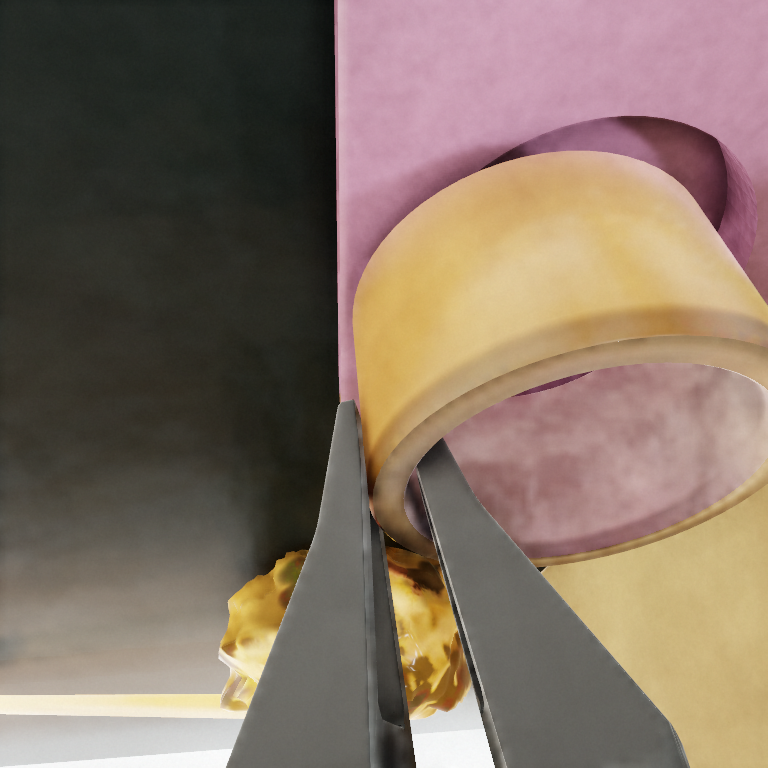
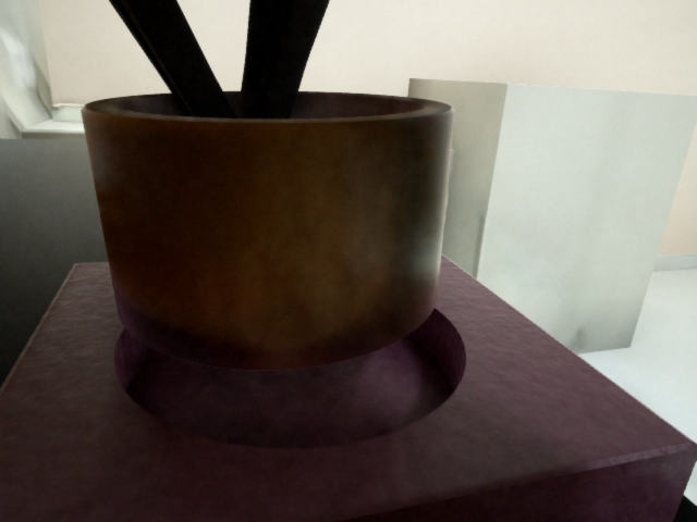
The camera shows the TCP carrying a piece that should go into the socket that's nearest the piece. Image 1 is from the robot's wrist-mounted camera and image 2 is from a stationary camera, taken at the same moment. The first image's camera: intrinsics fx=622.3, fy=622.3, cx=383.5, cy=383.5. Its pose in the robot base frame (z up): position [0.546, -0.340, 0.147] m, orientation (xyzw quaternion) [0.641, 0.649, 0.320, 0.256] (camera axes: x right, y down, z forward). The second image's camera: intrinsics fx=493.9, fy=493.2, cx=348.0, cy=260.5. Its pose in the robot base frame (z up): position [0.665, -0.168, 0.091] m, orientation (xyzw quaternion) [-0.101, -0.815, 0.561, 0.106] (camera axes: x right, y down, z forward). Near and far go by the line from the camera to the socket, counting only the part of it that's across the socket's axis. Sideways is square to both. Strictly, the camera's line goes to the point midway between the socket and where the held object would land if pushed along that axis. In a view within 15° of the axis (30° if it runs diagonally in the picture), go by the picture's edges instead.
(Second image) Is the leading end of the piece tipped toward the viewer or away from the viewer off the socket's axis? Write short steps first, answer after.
If it were straight, the piece would be seen about 67° from end-on
It's seen about 65° from end-on
Its tail end leans 67 - 65 = 2° toward the viewer, so its leading end points away from the viewer
So: Away
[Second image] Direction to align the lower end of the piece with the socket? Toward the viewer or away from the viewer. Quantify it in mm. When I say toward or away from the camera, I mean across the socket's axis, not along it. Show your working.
The second image: leading end at [283, 283], socket at [296, 331]
The first image: leading end at [525, 308], socket at [575, 284]
Let g be the gap along the axis, d the offset away from the second image's camera, and s the offset to the right in the second image
s ≈ -3.8 mm
In the second image it looks 13.0 mm out along the axis: 0.88 g + 0.48 d + 0.01 s = 13.0
In the first image it looks 0.4 mm out along the axis: 0.7 g - 0.49 d - 0.52 s = 0.4
Solving: g = 7.3 mm, d = 13.7 mm
So: Toward, 13.7 mm
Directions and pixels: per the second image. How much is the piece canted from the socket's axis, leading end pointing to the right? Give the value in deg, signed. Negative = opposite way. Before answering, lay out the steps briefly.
Leading end at [283, 283]
30 mm back along its center line: [279, 175]
If it were straight, that would be at [285, 174]
The difference has a component of 5.6 px to the left
At about 3.99 px/mm, that's 5.6 / 3.99 = 1.4 mm
Its tail end leans asin(1.4 / 30) = 3° that way, so its leading end points to the right
So: 3
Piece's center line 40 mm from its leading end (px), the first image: [573, 448]
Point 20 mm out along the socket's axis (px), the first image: [600, 340]
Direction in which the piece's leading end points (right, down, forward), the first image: [-0.09, -0.78, 0.62]
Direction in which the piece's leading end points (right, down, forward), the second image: [-0.02, 0.92, 0.38]
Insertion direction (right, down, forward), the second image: [-0.06, 0.94, 0.35]
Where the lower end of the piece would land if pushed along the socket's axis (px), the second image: [283, 307]
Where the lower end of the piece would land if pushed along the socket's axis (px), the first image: [519, 289]
